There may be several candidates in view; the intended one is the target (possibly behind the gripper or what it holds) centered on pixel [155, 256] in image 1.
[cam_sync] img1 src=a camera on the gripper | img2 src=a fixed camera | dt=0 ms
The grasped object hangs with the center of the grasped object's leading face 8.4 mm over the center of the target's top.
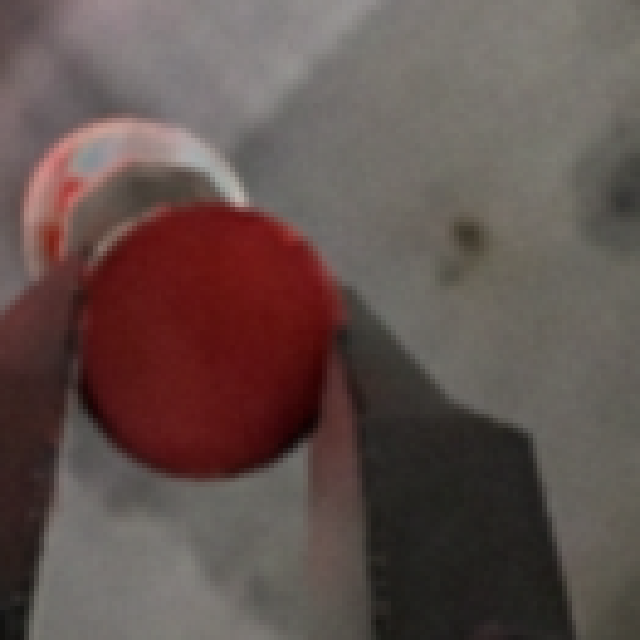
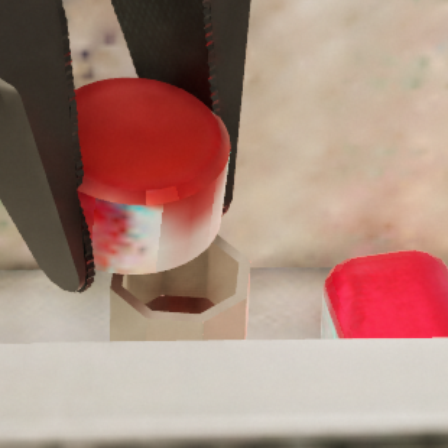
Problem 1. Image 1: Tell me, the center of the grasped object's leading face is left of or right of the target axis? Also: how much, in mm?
right, 3 mm

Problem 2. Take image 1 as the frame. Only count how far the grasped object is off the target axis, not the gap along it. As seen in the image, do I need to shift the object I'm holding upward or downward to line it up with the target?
upward

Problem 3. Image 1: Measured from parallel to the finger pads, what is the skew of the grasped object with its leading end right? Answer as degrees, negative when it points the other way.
-2

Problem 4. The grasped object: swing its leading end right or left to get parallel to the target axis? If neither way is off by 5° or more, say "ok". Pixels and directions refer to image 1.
ok

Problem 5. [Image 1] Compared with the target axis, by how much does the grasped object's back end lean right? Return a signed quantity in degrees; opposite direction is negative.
-1

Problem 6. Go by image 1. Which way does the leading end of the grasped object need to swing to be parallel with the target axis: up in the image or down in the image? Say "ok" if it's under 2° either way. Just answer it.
up

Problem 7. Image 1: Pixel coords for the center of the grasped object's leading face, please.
(197, 333)

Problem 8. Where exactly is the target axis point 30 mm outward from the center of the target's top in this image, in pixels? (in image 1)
(183, 293)

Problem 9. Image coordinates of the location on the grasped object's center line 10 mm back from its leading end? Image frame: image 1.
(206, 342)

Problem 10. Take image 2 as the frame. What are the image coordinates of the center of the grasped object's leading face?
(126, 212)

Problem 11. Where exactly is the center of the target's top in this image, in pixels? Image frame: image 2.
(180, 274)

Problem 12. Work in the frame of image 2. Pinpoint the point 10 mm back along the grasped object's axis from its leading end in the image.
(132, 150)

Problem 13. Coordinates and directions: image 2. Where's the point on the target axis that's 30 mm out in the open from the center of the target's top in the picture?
(185, 80)

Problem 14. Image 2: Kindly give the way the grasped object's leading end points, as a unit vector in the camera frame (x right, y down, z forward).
[-0.11, 0.76, 0.63]

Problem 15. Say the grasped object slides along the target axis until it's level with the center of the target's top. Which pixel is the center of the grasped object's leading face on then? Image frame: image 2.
(126, 264)

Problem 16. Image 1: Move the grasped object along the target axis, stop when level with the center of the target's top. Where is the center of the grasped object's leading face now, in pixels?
(188, 321)

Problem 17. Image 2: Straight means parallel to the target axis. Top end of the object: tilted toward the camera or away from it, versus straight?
Toward

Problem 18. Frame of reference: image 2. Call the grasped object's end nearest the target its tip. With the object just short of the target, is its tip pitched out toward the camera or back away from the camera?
Back away from the camera
